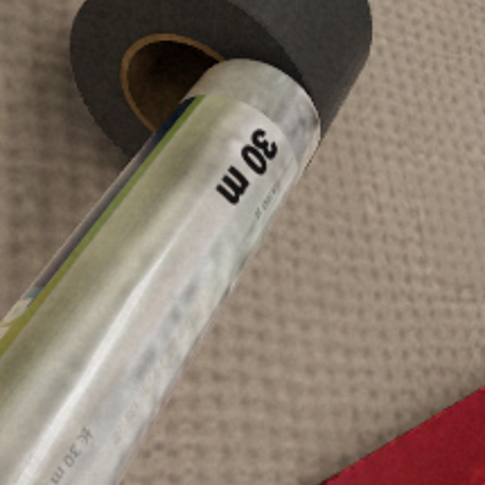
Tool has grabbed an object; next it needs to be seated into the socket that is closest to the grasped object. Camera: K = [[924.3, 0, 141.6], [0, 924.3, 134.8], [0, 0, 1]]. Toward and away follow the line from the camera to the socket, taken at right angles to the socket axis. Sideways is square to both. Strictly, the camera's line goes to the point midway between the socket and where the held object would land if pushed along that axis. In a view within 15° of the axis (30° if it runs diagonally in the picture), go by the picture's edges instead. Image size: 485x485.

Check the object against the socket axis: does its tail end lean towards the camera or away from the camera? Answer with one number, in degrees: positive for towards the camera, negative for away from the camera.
0

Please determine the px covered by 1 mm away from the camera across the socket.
2.3

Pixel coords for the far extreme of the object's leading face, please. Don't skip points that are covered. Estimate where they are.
(231, 148)

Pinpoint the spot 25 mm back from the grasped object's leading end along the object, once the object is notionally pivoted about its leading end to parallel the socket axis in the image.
(220, 169)

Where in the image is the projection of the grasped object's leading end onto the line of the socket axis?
(183, 100)

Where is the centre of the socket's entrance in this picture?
(185, 97)

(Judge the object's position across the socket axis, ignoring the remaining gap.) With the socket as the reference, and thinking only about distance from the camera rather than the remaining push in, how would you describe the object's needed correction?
Further from the camera

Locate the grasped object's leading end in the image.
(258, 112)

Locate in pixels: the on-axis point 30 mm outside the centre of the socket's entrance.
(136, 162)

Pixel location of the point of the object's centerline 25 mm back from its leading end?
(219, 168)

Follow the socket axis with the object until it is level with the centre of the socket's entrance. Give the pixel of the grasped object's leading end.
(260, 109)

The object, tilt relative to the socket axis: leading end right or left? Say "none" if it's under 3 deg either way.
none

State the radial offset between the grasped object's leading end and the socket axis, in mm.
23.7
